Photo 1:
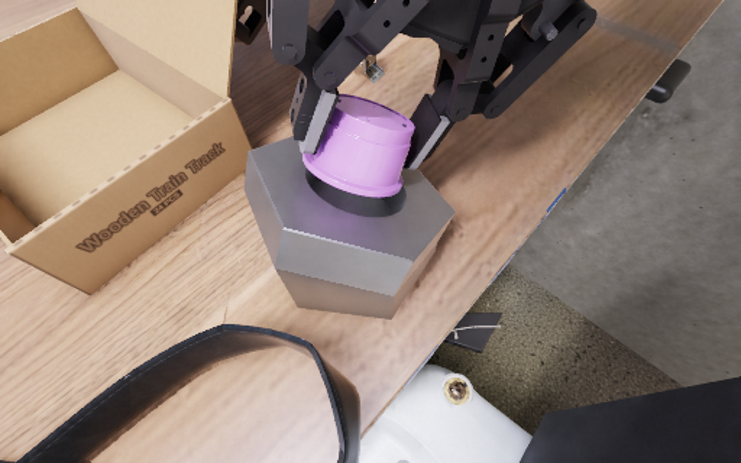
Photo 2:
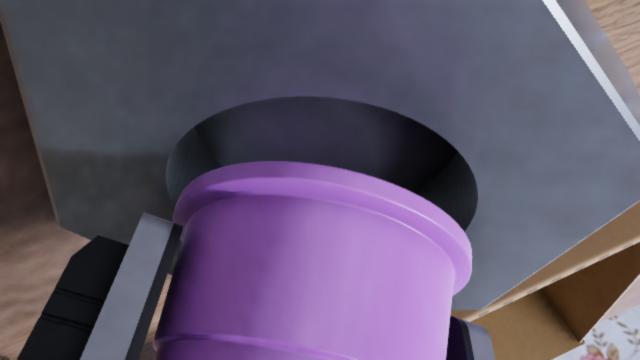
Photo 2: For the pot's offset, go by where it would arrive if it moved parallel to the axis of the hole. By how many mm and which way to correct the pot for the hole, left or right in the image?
0.9 mm left
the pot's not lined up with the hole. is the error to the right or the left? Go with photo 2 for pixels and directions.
to the right
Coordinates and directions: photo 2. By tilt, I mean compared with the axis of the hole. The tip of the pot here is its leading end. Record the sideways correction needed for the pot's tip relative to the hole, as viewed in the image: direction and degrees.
Left, 5.5°
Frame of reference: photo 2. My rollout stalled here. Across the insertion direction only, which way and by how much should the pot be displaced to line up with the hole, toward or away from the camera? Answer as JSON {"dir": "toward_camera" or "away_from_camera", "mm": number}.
{"dir": "toward_camera", "mm": 5.4}
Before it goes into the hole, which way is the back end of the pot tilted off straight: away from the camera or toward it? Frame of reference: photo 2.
The back end is tilted 5.1° away from the camera.
